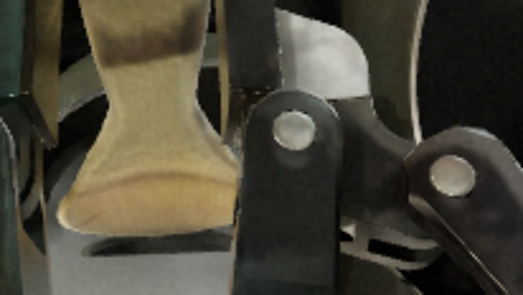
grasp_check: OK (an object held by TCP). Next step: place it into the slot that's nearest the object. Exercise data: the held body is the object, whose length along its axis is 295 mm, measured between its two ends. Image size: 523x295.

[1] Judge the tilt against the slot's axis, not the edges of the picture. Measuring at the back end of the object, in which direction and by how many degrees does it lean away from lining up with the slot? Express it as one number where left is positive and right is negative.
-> +11°
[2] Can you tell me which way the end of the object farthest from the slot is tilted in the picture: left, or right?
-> Left
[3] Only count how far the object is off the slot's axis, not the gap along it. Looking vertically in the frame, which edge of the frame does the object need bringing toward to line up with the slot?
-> The bottom edge
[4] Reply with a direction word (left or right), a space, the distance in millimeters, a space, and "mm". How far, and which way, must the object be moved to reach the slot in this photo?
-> right 4.1 mm
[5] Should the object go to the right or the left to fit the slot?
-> It should go to the right.
